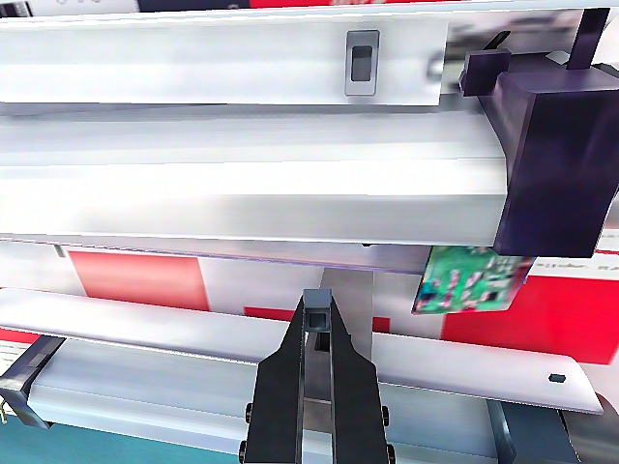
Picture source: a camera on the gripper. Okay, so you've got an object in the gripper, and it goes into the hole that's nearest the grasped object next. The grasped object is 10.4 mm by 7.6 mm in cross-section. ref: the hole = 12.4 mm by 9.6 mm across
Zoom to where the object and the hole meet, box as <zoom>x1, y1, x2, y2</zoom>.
<zoom>240, 240, 380, 380</zoom>
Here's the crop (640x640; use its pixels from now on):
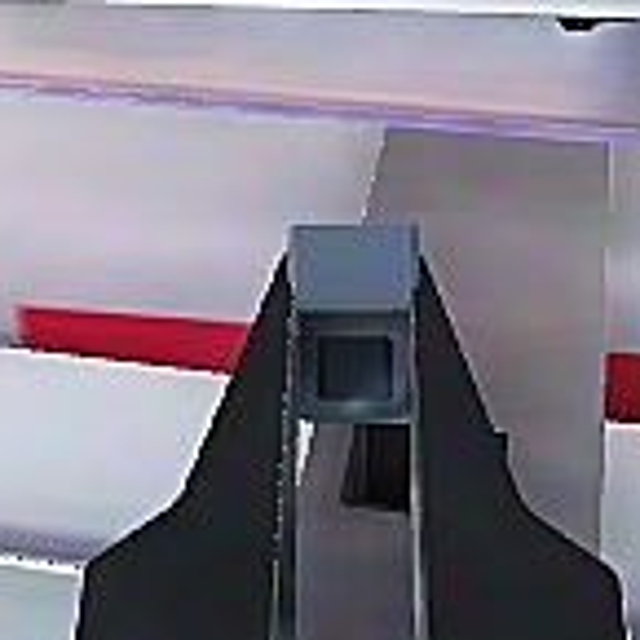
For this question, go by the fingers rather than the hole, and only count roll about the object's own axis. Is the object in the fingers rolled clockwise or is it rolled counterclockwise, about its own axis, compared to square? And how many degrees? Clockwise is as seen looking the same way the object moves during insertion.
0°
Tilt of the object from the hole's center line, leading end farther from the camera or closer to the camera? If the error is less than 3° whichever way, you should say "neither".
farther
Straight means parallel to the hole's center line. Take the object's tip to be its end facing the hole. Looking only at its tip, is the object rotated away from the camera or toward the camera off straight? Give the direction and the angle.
Away from the camera, 19°
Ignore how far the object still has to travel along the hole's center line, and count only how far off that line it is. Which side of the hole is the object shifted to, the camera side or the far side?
The camera side, 1.0 mm.
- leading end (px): x=355, y=385
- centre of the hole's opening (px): x=425, y=468
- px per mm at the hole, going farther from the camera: 8.3
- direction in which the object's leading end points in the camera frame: [0.03, 0.68, 0.74]
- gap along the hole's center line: 10.9 mm
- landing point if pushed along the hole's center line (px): x=355, y=475
